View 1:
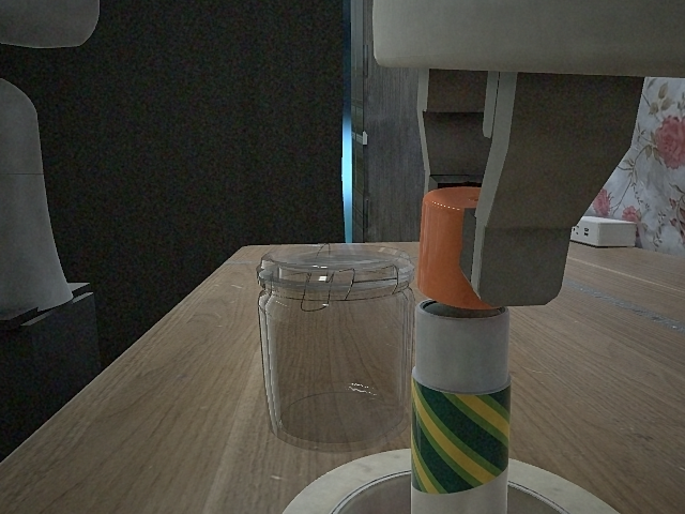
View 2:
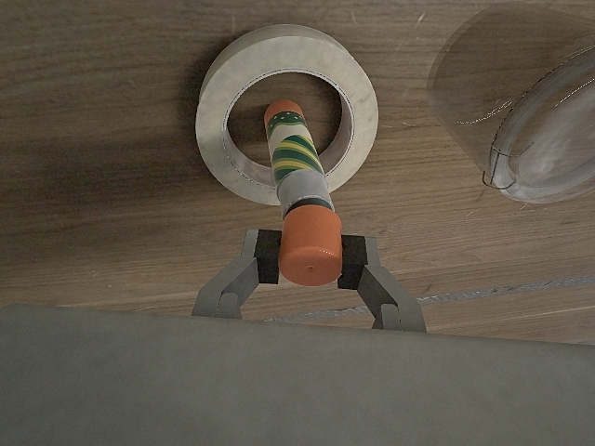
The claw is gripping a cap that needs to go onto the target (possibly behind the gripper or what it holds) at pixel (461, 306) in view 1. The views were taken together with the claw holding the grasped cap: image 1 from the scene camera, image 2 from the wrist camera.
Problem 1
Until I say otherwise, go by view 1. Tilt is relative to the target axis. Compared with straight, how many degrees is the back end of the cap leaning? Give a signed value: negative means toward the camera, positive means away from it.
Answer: -11.3°

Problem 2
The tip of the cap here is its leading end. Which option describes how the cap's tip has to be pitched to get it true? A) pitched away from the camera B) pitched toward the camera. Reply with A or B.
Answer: B

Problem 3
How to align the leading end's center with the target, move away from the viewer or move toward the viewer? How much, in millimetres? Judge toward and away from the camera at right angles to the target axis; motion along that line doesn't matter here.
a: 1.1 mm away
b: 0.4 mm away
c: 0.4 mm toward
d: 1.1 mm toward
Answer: d

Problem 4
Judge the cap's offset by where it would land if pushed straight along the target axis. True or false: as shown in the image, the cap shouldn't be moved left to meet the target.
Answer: False

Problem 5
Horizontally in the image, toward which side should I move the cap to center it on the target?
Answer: The left.

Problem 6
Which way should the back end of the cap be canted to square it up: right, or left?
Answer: It should be canted left.

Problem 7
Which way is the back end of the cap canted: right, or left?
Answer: It's canted right.
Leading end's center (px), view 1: (467, 286)
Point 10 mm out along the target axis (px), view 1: (462, 269)
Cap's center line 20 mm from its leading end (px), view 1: (474, 214)
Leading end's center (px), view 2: (312, 226)
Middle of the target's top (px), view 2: (308, 216)
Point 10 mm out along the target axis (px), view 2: (312, 231)
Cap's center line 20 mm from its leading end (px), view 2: (311, 261)
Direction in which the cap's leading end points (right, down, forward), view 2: [0.06, -0.71, 0.70]
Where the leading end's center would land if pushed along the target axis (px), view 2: (310, 218)
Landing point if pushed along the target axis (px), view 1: (466, 306)
